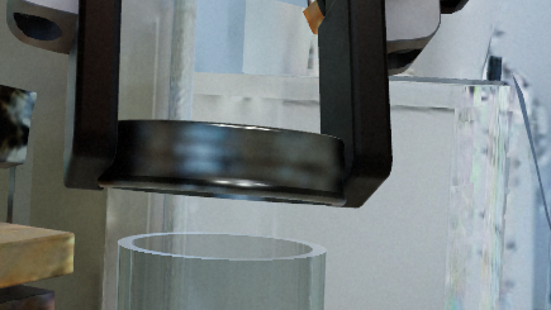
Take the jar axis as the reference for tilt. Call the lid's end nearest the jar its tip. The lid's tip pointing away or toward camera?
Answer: toward
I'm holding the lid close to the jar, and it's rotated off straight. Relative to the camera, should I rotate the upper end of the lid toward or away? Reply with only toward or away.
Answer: toward
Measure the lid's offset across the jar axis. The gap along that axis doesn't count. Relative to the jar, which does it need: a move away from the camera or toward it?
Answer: away
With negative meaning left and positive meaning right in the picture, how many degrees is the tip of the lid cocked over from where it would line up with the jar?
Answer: -2°
